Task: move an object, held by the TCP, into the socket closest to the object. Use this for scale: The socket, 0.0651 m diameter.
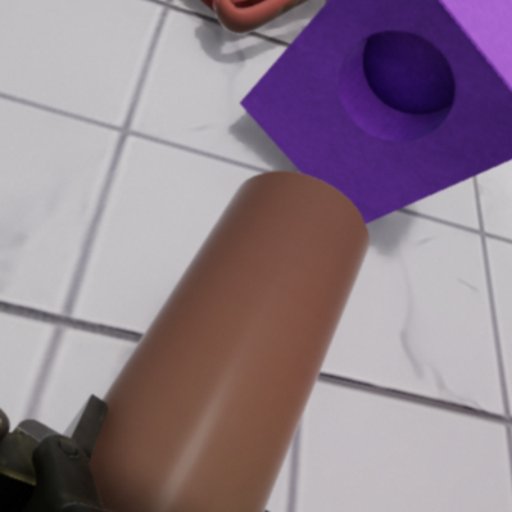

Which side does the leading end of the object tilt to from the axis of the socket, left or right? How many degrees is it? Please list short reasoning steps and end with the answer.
Leading end at [299, 222]
50 mm back along its center line: [254, 310]
If it were straight, that would be at [236, 297]
The difference has a component of 21.9 px right
At about 2.51 px/mm, that's 21.9 / 2.51 = 8.7 mm
Its tail end leans asin(8.7 / 50) = 10° that way, so its leading end points left
Final answer: left, 10°
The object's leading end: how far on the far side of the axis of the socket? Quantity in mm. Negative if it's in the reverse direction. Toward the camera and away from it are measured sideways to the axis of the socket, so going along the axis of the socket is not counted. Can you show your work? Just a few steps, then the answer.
Leading end at [299, 222], socket at [392, 90]
Gap along the axis ≈ 109.9 mm
Pushed straight in, it lands at [399, 104]
Its miss has a component of 6.6 px farther from the camera
Scale that way ≈ 1.65 px/mm
Offset = 6.6 / 1.65 = 4.0 mm
Final answer: 4.0
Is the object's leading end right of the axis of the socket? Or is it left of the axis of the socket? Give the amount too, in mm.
right, 8.0 mm
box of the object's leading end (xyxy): [238, 168, 368, 266]
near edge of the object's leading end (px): [333, 184]
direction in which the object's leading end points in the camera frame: [0.46, -0.74, 0.49]
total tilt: 10°
